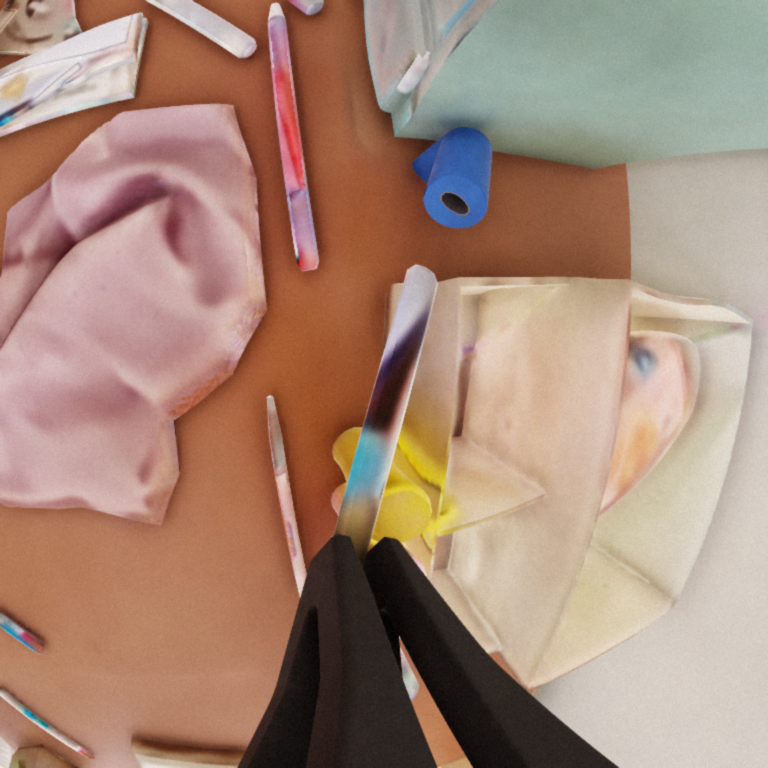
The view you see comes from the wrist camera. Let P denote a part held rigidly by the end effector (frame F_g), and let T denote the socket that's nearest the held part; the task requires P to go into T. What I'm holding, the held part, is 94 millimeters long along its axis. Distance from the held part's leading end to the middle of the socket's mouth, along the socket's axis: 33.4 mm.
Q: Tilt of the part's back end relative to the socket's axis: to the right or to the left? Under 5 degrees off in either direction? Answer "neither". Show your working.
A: Leading end at (424, 270)
50 mm back along its center line: (372, 466)
If it were straight, that would be at (375, 457)
The difference has a component of 2.1 px to the left
At about 4.86 px/mm, that's 2.1 / 4.86 = 0.4 mm
Its back end leans asin(0.4 / 50) = 0° that way
=> neither
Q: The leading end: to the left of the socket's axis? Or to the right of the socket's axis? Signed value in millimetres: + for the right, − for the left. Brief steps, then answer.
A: Leading end at (424, 270), socket at (455, 203)
Gap along the axis ≈ 33.4 mm
Pushed straight in, it lands at (442, 199)
Its miss has a component of 13.1 px to the left
Scale that way ≈ 3.2 px/mm
Offset = 13.1 / 3.2 = 4.1 mm
=> -4.1
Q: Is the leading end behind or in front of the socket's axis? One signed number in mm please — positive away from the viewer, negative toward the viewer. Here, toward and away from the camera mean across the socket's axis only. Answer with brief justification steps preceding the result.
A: Leading end at (424, 270), socket at (455, 203)
Gap along the axis ≈ 33.4 mm
Pushed straight in, it lands at (442, 199)
Its miss has a component of 1.2 px toward the viewer
Scale that way ≈ 2.54 px/mm
Offset = 1.2 / 2.54 = 0.5 mm
=> -0.5
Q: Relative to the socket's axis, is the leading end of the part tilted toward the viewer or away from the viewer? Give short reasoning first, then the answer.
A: If it were straight, the part would be seen about 45° from end-on
It's seen about 60° from end-on
Its back end leans 60 - 45 = 15° away from the viewer, so its leading end points toward the viewer
=> Toward
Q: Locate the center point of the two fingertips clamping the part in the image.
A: (352, 549)
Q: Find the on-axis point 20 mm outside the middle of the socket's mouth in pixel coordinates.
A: (447, 242)
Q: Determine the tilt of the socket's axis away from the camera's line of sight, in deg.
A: 34
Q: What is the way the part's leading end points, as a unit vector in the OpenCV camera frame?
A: [0.26, -0.94, 0.22]
